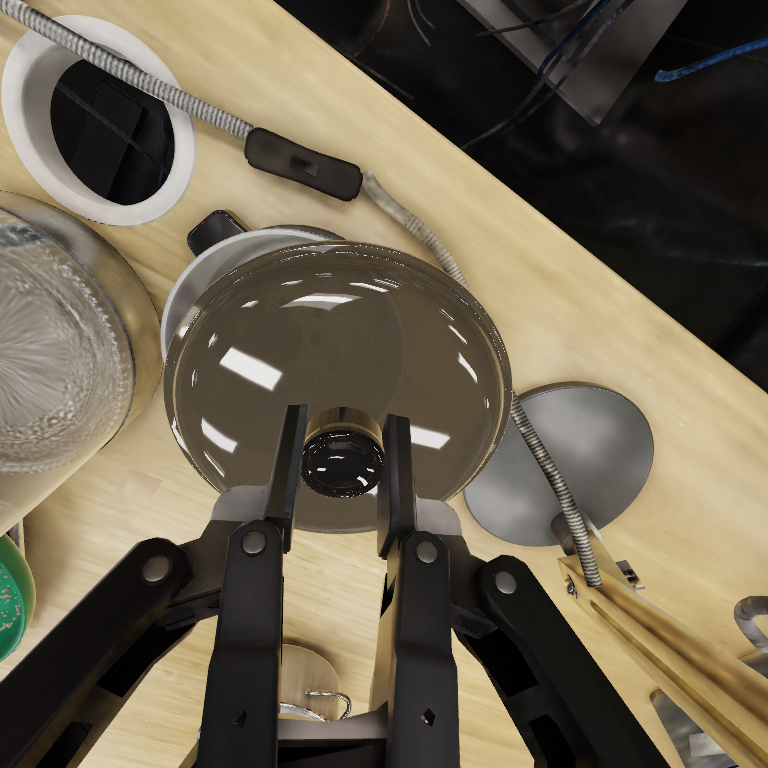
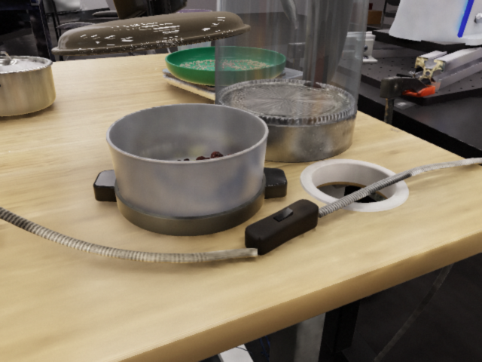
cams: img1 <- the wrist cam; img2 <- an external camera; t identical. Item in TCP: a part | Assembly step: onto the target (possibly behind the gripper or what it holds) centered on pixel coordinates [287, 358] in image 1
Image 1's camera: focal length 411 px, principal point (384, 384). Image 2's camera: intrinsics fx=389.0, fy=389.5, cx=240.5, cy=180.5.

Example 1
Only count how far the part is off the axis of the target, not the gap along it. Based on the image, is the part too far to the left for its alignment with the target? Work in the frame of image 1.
No

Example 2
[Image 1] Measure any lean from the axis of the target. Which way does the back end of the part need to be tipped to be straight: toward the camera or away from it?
The back end needs to be tipped toward the camera.

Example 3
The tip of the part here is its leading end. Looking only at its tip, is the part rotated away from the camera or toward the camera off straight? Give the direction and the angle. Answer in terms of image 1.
Toward the camera, 7°

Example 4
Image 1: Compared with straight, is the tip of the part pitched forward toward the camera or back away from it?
The tip is pitched forward toward the camera.

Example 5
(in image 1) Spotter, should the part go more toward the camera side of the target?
No

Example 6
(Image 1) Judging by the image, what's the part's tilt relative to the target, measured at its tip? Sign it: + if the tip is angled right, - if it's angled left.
-2°
